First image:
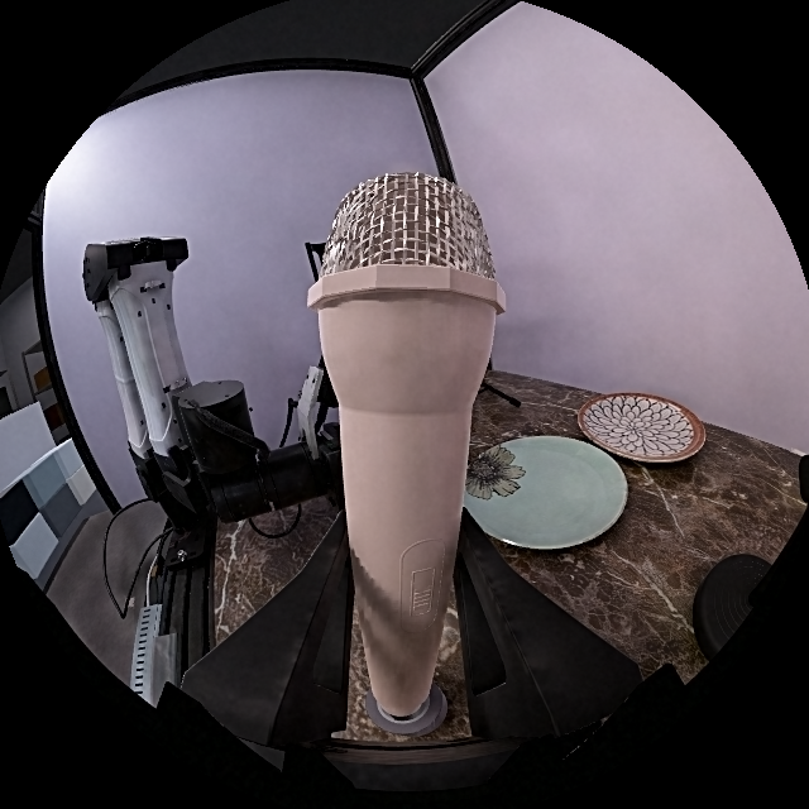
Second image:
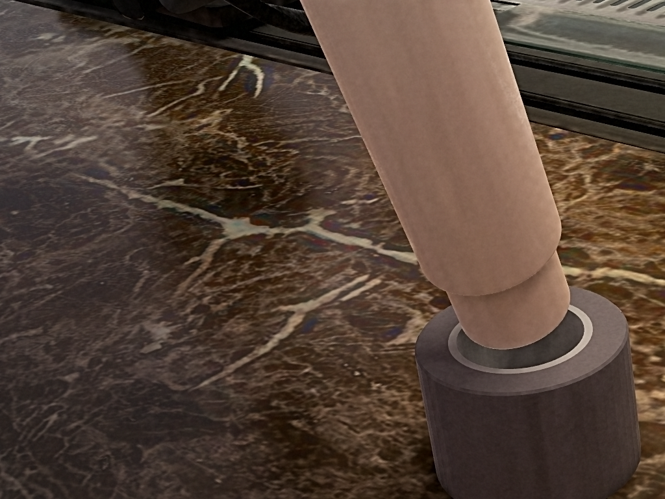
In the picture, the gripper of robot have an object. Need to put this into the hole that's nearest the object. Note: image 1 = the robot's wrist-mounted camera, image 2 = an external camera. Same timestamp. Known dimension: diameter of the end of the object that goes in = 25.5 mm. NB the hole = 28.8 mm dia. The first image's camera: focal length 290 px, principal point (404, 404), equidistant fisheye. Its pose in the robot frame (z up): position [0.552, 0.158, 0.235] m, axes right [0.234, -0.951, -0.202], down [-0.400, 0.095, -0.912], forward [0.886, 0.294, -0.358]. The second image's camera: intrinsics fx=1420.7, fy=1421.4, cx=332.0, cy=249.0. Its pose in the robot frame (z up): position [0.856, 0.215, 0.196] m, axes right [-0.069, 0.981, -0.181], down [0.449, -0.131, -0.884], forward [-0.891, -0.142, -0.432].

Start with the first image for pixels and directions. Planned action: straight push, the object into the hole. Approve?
No. Tilt the object's back end 12.2 degrees left and 12.0 degrees toward the bottom of the picture, pivoting on its leading end. Then guide it straight in.
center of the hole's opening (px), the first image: (402, 701)
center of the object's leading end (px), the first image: (400, 699)
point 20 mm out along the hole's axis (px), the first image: (395, 696)
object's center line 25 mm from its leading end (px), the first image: (400, 684)
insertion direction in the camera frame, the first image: [0.20, 0.91, 0.36]
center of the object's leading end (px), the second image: (515, 309)
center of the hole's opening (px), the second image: (519, 334)
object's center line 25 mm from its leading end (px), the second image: (484, 229)
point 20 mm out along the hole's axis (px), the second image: (508, 256)
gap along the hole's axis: 6.4 mm
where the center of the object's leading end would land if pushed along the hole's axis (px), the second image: (519, 334)
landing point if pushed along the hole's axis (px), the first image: (402, 701)
